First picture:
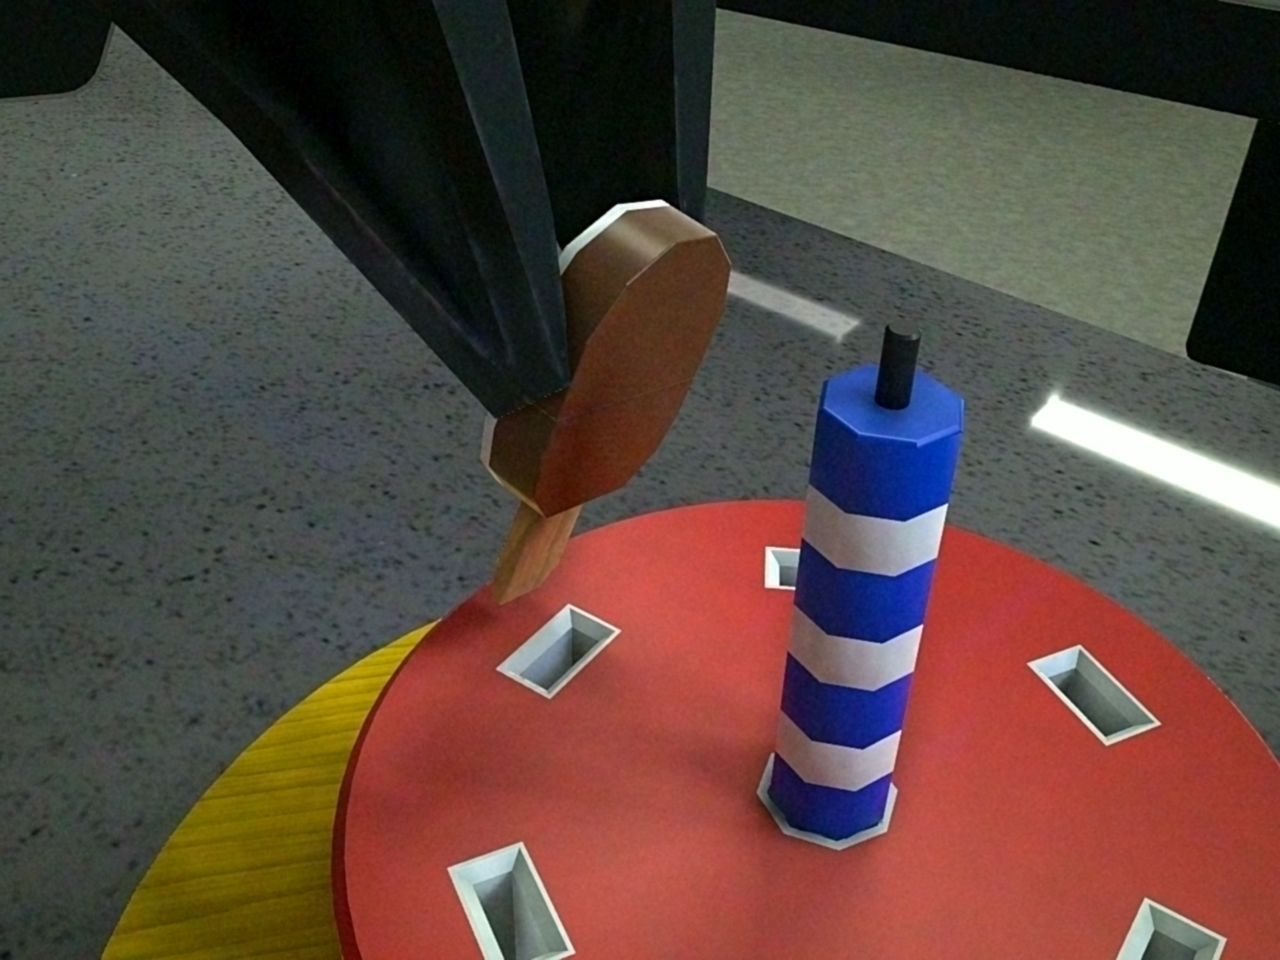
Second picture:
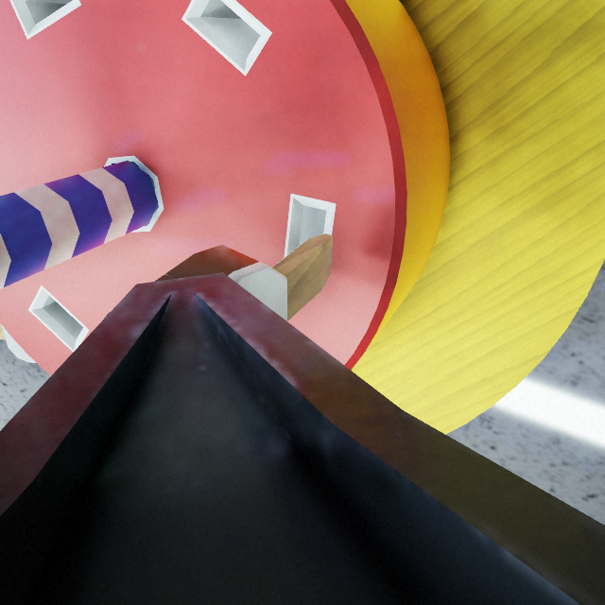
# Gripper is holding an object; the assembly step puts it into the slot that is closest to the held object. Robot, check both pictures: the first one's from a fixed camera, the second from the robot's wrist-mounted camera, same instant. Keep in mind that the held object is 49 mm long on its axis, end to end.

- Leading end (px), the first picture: (515, 593)
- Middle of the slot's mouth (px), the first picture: (559, 649)
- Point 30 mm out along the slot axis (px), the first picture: (557, 443)
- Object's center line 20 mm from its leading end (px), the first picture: (571, 455)
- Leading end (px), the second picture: (328, 253)
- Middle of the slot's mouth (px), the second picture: (308, 238)
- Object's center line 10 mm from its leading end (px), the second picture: (291, 285)
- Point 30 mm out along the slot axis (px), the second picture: (221, 299)
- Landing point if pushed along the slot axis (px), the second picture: (341, 242)
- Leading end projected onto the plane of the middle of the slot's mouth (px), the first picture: (516, 632)
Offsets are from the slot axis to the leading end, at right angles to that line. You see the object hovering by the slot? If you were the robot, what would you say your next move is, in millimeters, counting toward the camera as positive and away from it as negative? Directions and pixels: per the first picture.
+3 mm
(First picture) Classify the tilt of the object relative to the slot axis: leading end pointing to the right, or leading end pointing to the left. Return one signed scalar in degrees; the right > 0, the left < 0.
-20
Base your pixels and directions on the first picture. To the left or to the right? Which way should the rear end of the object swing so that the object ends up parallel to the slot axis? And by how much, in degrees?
20° left
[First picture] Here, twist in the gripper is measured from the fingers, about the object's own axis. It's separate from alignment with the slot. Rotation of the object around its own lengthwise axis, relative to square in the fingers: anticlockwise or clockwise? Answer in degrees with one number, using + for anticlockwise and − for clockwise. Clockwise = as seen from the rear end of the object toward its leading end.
-2
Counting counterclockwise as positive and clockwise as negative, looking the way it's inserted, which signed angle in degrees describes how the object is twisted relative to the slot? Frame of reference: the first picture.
-3°
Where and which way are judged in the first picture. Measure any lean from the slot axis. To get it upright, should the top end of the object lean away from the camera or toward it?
toward
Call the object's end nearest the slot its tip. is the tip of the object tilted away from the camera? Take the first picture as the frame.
no
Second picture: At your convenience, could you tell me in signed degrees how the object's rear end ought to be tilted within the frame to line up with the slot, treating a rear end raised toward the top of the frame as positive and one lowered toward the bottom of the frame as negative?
+14°
